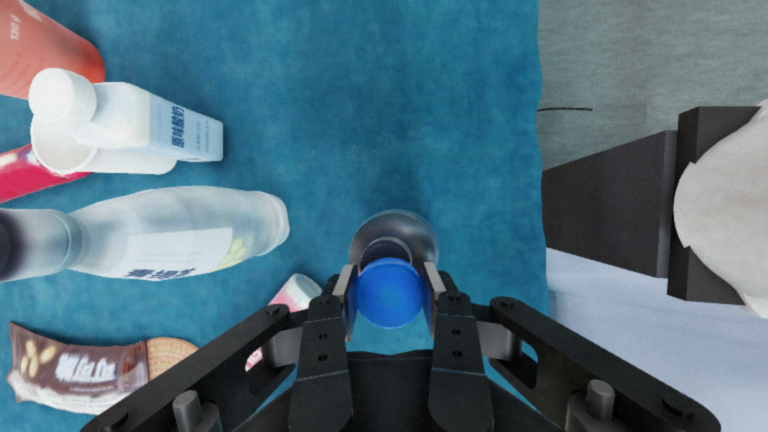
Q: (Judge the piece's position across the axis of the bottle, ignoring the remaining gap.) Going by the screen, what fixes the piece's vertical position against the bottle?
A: Bring it higher
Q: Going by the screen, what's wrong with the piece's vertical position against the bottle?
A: It's low
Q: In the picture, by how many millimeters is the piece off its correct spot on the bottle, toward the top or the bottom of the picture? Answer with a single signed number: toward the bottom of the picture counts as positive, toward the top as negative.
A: +11 mm
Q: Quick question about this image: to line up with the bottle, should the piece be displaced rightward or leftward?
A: It should be displaced leftward.
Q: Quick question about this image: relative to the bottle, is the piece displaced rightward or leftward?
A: It's displaced rightward.
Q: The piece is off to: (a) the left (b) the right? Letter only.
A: b
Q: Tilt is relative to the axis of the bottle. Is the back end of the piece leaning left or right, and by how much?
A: Right, 7°
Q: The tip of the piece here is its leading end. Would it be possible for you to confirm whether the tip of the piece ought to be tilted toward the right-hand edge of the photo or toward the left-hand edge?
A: It ought to be tilted toward the right-hand edge.
